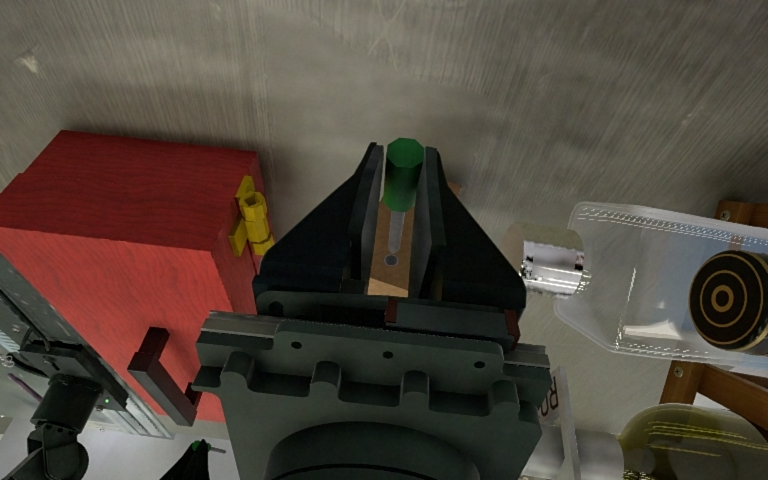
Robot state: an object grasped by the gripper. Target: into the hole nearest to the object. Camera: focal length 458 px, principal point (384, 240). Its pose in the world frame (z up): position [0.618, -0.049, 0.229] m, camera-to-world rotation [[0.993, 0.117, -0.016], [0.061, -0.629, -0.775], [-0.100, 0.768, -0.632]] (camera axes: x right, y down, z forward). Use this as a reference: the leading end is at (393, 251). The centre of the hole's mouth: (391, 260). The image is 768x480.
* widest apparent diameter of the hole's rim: 13 px
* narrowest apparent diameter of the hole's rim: 10 px

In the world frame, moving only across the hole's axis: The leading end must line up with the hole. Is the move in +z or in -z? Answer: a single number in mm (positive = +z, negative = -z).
-7

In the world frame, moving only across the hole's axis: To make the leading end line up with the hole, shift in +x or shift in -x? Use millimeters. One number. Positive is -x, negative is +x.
0
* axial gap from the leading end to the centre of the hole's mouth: 17 mm

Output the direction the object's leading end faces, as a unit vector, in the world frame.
[0.00, -0.98, -0.18]
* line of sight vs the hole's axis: 37°
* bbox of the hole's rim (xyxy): [385, 255, 397, 265]
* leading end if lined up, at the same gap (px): (393, 241)

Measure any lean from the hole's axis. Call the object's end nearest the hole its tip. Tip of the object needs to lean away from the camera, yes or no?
No

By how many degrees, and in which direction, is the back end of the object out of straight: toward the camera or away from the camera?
10°, toward the camera
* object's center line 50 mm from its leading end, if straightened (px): (402, 179)

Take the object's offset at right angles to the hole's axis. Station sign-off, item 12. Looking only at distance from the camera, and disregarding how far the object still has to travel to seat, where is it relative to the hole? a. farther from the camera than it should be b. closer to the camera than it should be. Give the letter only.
b

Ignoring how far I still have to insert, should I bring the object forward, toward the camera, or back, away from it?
I should bring it back.
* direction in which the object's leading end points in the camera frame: [-0.04, 0.48, 0.87]
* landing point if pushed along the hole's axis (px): (390, 270)

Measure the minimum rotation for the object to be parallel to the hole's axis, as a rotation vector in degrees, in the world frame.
[-10, 0, 0]
